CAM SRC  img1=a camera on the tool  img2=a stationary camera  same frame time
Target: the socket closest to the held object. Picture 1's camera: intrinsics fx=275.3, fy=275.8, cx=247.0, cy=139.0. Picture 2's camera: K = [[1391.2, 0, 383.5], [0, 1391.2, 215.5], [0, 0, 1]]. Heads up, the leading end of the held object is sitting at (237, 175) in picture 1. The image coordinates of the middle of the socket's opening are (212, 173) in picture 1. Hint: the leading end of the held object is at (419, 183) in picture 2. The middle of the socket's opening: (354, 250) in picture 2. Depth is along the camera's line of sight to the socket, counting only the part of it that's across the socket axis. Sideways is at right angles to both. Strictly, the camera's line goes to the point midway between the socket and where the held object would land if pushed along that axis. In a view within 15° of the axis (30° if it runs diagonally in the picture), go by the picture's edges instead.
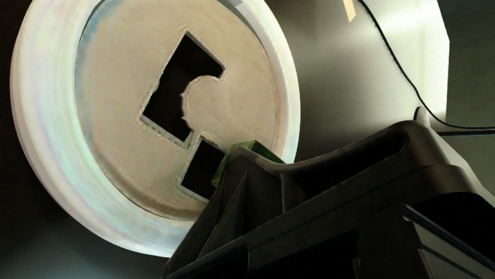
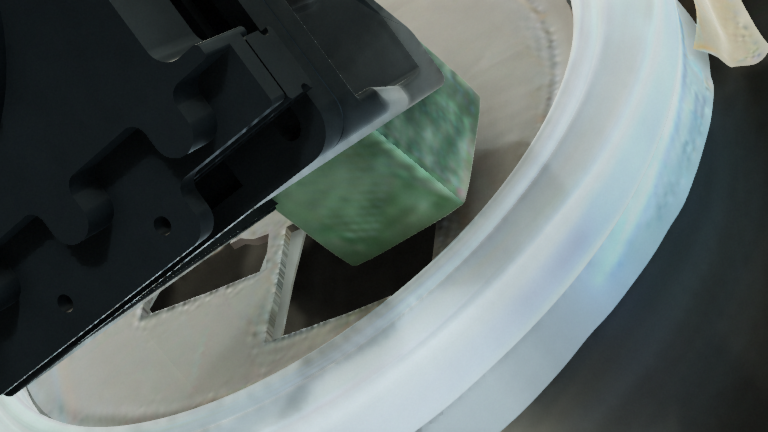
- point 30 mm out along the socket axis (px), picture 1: (246, 176)
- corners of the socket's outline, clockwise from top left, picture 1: (200, 134), (240, 161), (222, 210), (177, 189)
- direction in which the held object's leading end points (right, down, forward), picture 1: [-0.53, 0.12, 0.84]
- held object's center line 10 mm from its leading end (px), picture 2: (382, 153)
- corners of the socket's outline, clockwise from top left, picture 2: (286, 226), (441, 159), (433, 279), (263, 346)
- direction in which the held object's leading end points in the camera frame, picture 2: [0.71, 0.56, 0.44]
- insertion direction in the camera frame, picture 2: [0.52, 0.67, 0.52]
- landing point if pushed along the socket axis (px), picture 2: (430, 198)
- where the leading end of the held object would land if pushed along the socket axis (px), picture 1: (233, 174)

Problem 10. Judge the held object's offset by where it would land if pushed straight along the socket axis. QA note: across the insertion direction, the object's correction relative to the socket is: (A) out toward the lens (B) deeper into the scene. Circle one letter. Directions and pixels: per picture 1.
A

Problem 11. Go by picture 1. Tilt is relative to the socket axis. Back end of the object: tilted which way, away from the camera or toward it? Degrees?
Toward the camera, 13°

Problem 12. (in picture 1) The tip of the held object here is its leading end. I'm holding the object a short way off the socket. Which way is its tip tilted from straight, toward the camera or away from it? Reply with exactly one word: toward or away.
away

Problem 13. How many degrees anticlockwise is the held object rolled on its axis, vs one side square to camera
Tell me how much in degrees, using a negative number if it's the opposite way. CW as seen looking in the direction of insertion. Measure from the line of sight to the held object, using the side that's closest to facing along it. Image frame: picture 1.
-32

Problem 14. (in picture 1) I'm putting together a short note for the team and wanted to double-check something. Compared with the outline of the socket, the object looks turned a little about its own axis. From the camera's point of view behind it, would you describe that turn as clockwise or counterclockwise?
Clockwise

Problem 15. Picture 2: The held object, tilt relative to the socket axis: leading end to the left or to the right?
right
